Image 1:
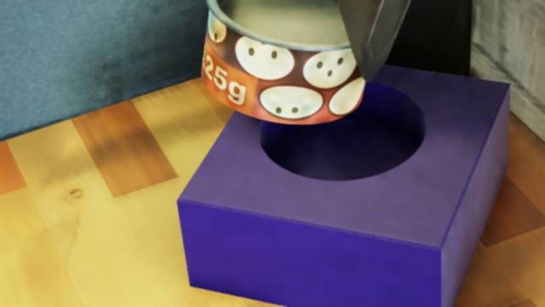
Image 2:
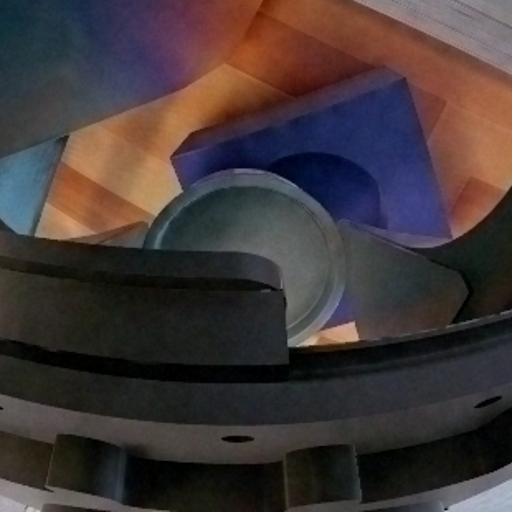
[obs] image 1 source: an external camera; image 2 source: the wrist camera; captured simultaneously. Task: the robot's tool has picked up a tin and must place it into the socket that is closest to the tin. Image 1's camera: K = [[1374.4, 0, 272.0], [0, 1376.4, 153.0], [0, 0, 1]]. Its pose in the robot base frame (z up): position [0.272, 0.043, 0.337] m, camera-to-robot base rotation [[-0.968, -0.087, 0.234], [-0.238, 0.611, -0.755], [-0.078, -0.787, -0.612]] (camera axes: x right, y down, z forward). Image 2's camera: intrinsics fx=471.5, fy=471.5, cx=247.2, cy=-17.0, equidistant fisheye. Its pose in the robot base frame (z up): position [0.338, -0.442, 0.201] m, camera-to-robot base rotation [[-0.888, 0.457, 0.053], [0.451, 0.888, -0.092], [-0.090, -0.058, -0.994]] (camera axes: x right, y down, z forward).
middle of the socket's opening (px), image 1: [342, 127]
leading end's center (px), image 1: [282, 81]
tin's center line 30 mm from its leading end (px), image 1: [293, 11]
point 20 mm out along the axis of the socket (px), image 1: [339, 84]
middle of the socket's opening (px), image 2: [310, 225]
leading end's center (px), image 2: [243, 245]
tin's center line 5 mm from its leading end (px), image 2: [243, 249]
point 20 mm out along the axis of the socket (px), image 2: [312, 248]
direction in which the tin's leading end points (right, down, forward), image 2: [-0.01, 0.27, 0.96]
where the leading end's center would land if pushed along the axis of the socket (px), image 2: [246, 231]
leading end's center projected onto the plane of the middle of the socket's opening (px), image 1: [284, 109]
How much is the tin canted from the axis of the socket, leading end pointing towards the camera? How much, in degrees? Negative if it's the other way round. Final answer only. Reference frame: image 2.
-13
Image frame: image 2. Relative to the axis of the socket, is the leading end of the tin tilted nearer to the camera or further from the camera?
further
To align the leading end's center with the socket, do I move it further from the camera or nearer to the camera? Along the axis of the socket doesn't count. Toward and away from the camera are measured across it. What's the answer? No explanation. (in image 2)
nearer
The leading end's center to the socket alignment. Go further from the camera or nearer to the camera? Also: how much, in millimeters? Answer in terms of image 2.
nearer, 4.5 mm
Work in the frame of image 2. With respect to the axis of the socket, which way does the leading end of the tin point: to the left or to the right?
left
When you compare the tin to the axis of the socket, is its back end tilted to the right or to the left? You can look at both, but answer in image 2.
right
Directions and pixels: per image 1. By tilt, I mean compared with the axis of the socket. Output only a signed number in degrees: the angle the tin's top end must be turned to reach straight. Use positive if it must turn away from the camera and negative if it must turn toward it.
-5
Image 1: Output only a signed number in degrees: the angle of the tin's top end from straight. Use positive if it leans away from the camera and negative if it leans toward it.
5
